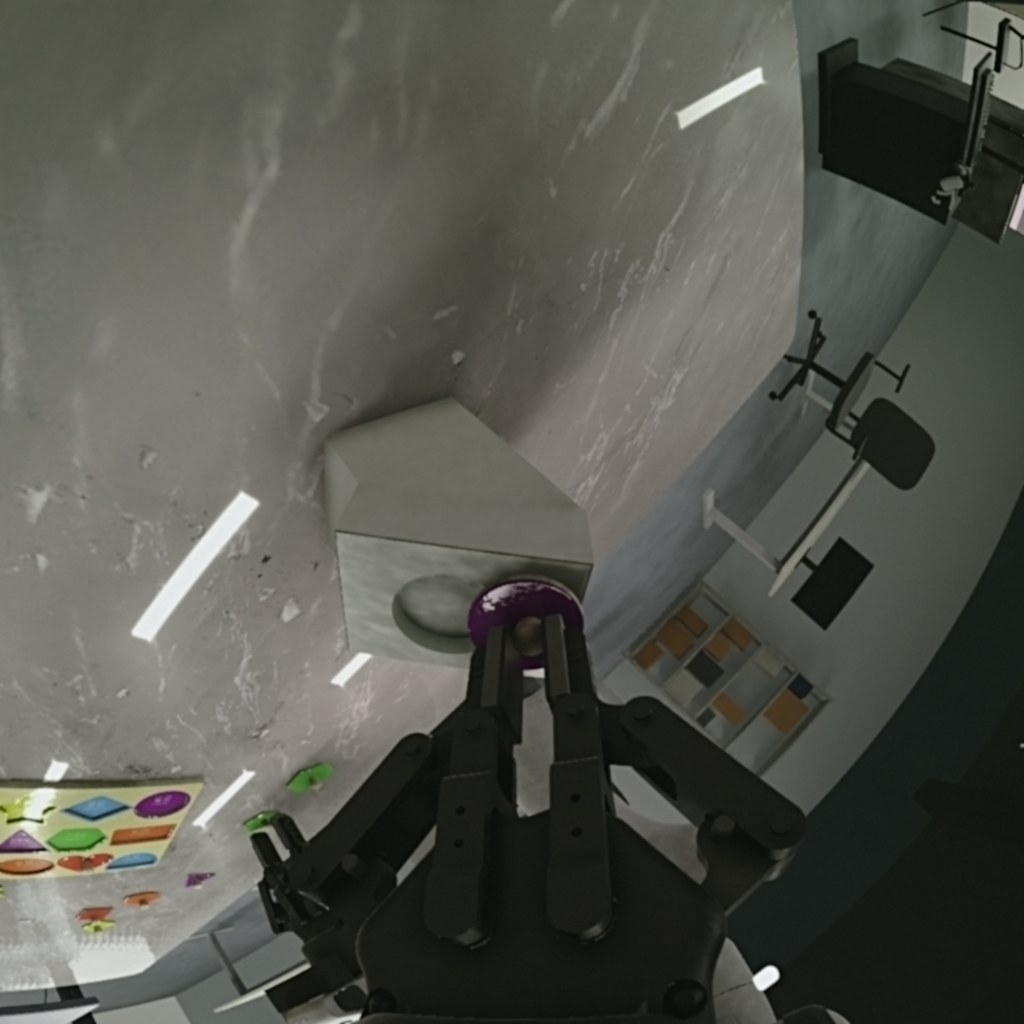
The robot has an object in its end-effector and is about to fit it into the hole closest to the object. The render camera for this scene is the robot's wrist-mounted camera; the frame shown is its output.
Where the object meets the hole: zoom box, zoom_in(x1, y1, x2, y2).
zoom_in(230, 330, 750, 850)
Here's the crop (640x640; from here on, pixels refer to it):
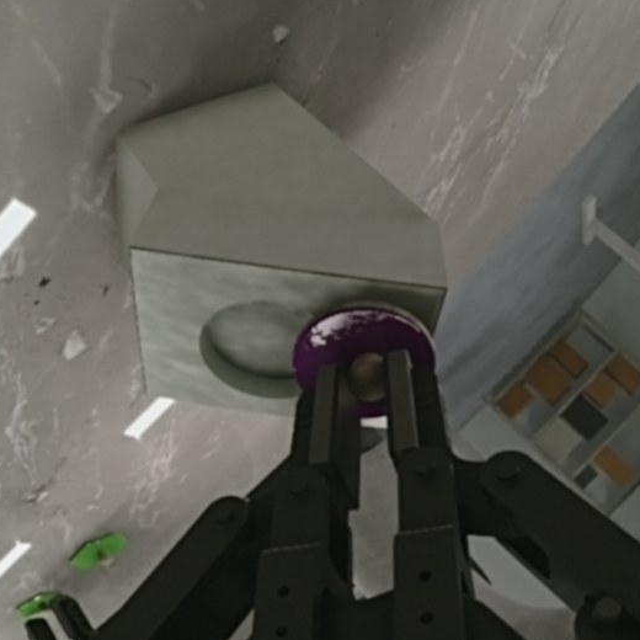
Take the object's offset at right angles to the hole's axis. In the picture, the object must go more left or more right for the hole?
More left
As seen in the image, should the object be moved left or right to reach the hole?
Left
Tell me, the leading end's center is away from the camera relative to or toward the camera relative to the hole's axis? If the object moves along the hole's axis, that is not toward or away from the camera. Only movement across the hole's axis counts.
Toward
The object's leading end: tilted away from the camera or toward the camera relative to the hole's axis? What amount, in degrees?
Away, 9 degrees
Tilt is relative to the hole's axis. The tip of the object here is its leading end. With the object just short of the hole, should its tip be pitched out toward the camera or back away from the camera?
Out toward the camera
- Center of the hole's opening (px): (268, 353)
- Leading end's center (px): (364, 359)
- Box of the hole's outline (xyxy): [198, 300, 338, 399]
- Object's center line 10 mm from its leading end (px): (363, 380)
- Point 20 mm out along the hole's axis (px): (259, 403)
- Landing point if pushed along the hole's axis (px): (364, 350)
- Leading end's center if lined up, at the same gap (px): (266, 362)
